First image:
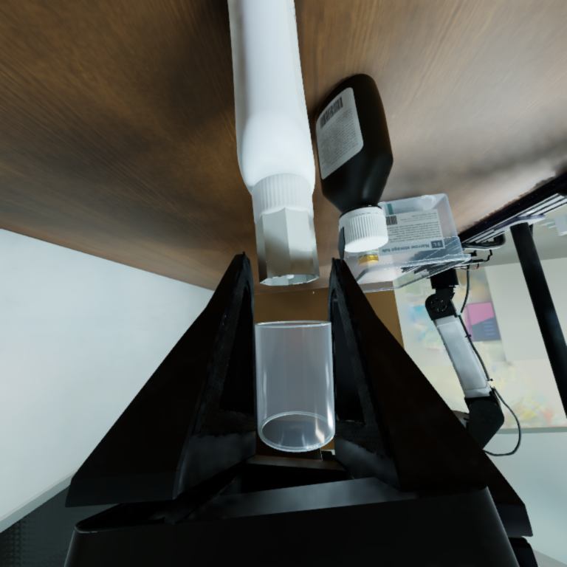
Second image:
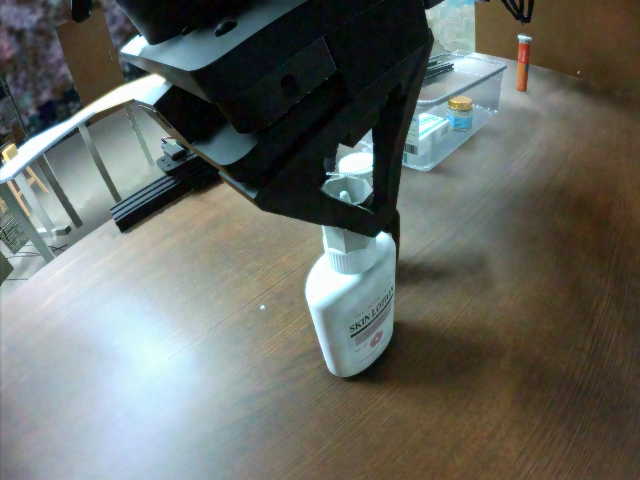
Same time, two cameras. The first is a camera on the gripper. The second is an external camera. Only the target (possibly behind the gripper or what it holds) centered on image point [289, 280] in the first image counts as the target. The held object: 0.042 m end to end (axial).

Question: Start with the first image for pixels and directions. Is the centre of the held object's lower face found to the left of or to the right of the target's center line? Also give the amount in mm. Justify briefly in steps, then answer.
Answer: Leading end at (292, 322), target at (289, 280)
Gap along the axis ≈ 17.7 mm
Pushed straight on, it lands at (288, 280)
Its miss has a component of 1.4 px to the left
Scale that way ≈ 2.36 px/mm
Offset = 1.4 / 2.36 = 0.6 mm
So: 0.6 mm left
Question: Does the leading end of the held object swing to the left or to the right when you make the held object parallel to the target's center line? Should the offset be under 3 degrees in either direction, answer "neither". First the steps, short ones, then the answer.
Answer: Leading end at (292, 322)
30 mm back along its center line: (295, 399)
If it were straight, that would be at (300, 400)
The difference has a component of 4.8 px to the left
At about 2.54 px/mm, that's 4.8 / 2.54 = 1.9 mm
Its back end leans asin(1.9 / 30) = 4° that way, so its leading end points to the right
So: left
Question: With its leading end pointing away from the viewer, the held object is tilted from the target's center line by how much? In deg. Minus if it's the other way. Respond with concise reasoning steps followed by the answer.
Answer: If it were straight, the held object would be seen about 90° from end-on
It's seen about 93° from end-on
Its back end leans 93 - 90 = 3° away from the viewer, so its leading end points toward the viewer
So: -3
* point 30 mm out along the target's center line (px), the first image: (297, 353)
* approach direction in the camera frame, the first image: [-0.09, -0.98, 0.16]
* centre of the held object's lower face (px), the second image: (339, 155)
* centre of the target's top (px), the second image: (343, 190)
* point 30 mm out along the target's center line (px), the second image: (335, 128)
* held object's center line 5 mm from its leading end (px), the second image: (339, 144)
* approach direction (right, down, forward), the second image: [0.15, 0.74, 0.66]
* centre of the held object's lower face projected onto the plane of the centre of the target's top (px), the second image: (344, 191)
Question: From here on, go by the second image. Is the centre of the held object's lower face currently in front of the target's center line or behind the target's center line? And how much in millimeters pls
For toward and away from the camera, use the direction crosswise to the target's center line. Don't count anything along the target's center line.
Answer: 0.5 mm in front
